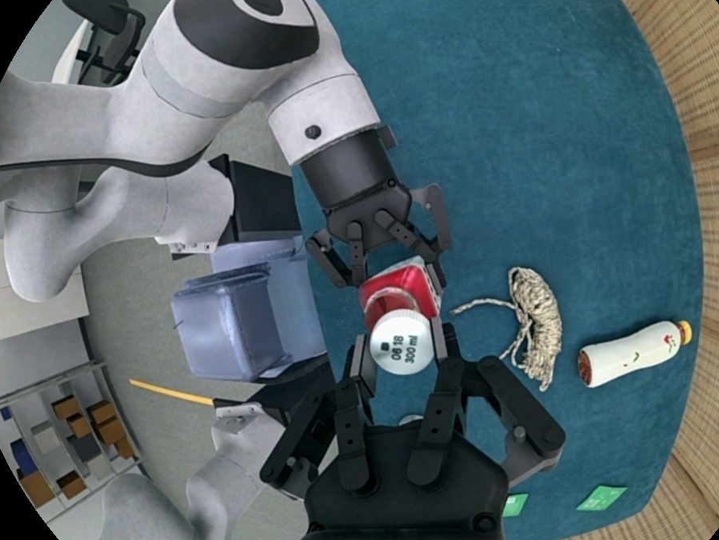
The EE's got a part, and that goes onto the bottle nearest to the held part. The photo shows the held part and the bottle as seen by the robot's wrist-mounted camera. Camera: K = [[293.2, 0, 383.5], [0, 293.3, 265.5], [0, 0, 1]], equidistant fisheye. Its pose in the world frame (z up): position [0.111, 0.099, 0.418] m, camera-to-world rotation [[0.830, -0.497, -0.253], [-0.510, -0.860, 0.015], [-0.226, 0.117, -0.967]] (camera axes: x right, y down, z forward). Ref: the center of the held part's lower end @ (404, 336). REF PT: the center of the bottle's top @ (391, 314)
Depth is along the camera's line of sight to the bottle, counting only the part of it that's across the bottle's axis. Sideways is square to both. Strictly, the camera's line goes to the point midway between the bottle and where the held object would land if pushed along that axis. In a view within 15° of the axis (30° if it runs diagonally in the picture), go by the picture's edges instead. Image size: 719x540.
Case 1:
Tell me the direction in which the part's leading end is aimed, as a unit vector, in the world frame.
[-0.03, 0.12, -0.99]
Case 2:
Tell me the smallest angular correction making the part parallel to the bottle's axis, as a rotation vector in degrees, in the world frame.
[-7, -2, 0]
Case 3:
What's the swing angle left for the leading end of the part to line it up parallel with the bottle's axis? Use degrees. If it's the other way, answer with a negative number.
-7
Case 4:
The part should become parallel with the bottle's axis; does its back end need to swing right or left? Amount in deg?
left, 7°
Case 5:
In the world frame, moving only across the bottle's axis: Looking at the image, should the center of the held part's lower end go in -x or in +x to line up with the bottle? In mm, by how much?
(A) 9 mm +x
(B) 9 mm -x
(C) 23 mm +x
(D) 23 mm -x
B
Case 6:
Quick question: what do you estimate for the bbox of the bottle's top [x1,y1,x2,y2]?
[364, 286, 419, 340]
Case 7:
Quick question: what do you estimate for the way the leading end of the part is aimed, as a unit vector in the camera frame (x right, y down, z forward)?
[0.14, -0.21, 0.97]
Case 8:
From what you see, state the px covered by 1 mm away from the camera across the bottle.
1.2
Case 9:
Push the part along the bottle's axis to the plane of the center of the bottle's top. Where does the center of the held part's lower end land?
(410, 322)
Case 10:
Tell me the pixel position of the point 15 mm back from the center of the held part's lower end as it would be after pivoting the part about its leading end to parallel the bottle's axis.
(400, 344)
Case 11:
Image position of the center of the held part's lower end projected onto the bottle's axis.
(382, 326)
